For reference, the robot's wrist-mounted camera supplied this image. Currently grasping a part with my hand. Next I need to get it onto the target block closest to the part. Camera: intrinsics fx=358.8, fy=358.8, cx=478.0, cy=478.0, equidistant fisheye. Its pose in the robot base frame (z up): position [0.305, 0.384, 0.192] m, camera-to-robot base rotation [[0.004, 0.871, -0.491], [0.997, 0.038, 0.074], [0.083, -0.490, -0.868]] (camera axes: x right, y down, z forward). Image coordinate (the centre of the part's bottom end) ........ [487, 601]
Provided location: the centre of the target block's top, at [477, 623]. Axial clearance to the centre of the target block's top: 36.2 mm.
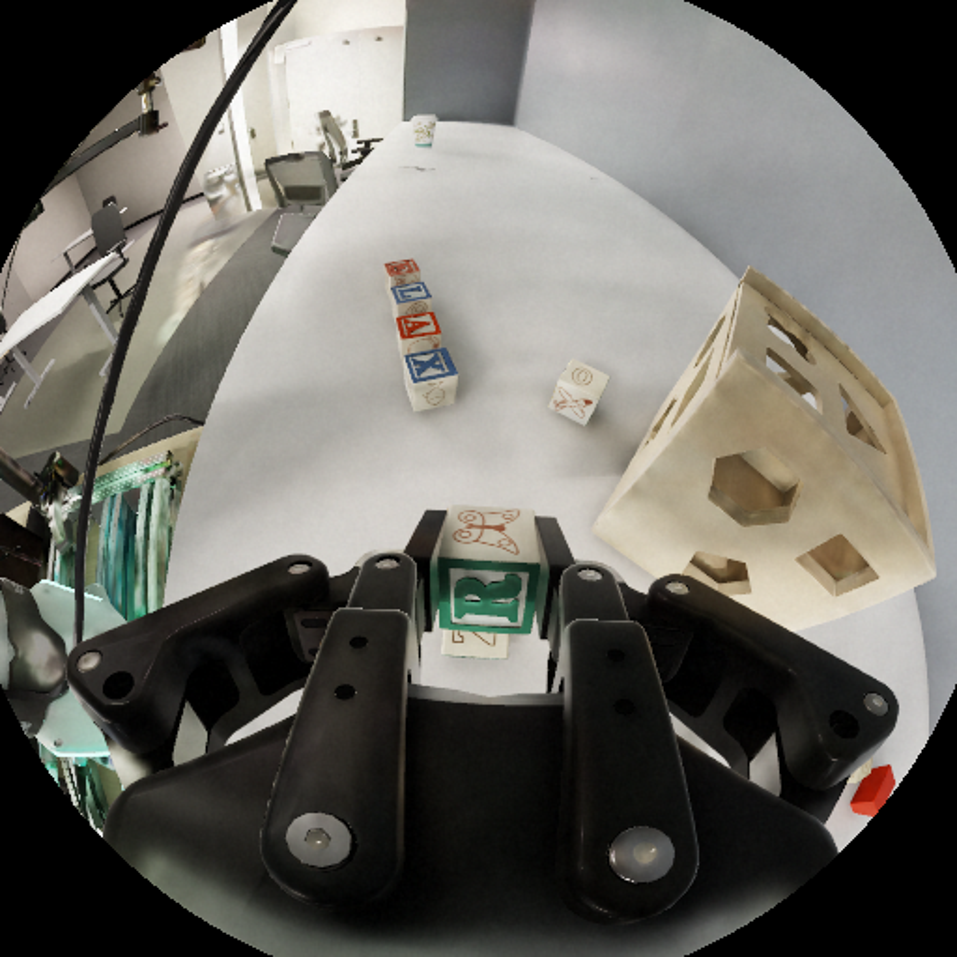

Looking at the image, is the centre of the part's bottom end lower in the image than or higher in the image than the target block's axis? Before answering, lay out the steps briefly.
Leading end at [487, 601], target block at [477, 623]
Gap along the axis ≈ 36.2 mm
Pushed straight on, it lands at [478, 615]
Its miss has a component of 8.8 px up in the image
Scale that way ≈ 2.19 px/mm
Offset = 8.8 / 2.19 = 4.0 mm
Answer: higher

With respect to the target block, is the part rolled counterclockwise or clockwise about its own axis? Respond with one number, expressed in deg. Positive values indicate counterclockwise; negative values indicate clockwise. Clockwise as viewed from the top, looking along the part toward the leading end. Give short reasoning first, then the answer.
Across its leading end, its midline runs from [444, 598] to [529, 603]
Matched to the target block, that would run from [444, 599] to [529, 602]
So it's rolled about 2° clockwise
Answer: -2

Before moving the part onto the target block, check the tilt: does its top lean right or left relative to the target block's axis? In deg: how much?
2° left

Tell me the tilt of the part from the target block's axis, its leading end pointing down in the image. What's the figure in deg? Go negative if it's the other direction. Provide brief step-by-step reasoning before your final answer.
Leading end at [487, 601]
30 mm back along its center line: [491, 530]
If it were straight, that would be at [498, 582]
The difference has a component of 58.8 px up in the image
At about 3.32 px/mm, that's 58.8 / 3.32 = 17.7 mm
Its top leans asin(17.7 / 30) = 36° that way, so its leading end points down in the image
Answer: +36

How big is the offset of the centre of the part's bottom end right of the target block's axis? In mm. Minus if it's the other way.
+0.4

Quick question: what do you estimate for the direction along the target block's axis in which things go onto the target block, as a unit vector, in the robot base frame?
[0.00, 0.00, -1.00]

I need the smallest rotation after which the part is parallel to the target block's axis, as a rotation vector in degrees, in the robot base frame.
[-2, 36, 0]

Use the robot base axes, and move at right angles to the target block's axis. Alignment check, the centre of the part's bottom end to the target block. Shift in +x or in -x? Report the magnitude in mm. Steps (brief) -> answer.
Move right ≈ -0.4 mm, along [0.00, 1.00, 0.00]
Move down in the image ≈ 4.0 mm, along [1.00, 0.00, 0.00]
x: -0.4 × 0.0 + 4.0 × 1.0 = 4.0 mm
Answer: 4.0 mm +x

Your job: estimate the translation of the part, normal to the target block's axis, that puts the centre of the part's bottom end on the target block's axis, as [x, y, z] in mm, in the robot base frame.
[4.0, -0.4, 0.0]
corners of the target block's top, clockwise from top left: [446, 587], [512, 592], [509, 659], [440, 655]
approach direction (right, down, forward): [-0.08, 0.49, 0.87]
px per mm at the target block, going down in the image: 2.2
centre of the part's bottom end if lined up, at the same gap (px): [485, 612]
